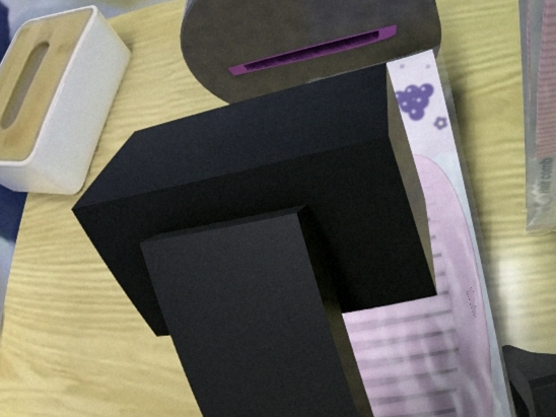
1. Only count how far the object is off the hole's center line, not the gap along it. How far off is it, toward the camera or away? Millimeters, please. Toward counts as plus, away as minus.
+2.0 mm

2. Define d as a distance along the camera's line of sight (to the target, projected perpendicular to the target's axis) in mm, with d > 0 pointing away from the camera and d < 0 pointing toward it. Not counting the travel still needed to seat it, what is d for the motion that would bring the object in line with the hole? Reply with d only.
2.0

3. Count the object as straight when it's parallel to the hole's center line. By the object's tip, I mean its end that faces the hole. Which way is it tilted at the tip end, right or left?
left

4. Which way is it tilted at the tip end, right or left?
left

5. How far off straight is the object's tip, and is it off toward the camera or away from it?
3°, toward the camera

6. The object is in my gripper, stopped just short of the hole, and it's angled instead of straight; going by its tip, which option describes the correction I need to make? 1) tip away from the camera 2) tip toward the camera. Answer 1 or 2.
1

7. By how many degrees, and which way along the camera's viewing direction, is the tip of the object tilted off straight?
3° toward the camera

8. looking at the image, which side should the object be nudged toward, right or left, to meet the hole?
left
